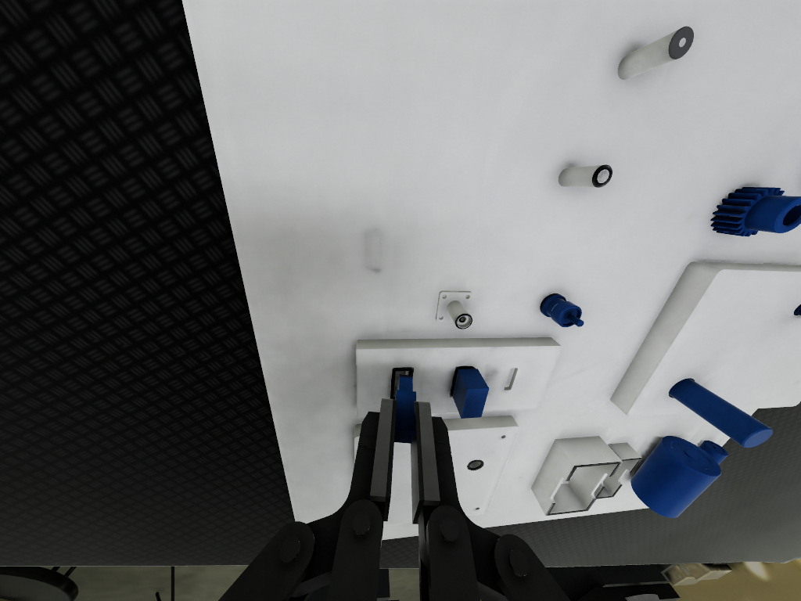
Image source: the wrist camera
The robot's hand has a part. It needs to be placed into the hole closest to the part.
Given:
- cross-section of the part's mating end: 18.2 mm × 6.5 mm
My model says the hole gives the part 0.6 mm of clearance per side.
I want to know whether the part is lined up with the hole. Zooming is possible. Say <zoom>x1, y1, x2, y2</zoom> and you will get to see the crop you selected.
<zoom>330, 330, 470, 470</zoom>
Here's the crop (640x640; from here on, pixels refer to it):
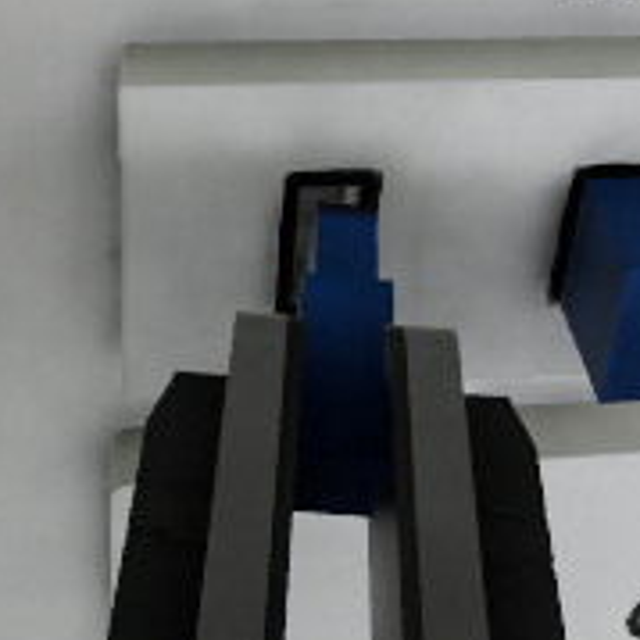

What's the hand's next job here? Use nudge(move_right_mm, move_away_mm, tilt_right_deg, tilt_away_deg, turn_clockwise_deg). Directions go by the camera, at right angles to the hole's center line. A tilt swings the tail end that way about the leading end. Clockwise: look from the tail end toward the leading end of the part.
nudge(-1.3, 7.2, 9, -7, -2)

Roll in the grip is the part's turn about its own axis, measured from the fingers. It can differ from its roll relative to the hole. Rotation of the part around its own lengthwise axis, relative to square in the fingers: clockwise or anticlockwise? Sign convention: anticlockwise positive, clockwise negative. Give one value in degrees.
-2

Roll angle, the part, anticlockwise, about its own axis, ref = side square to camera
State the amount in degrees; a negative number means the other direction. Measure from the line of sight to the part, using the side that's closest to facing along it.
-6
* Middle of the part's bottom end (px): (337, 257)
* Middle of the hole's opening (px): (324, 248)
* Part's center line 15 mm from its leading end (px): (335, 381)
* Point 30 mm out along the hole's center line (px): (360, 470)

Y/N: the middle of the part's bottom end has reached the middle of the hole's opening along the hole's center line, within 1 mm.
No
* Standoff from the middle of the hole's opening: 9 mm
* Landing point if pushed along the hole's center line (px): (327, 202)
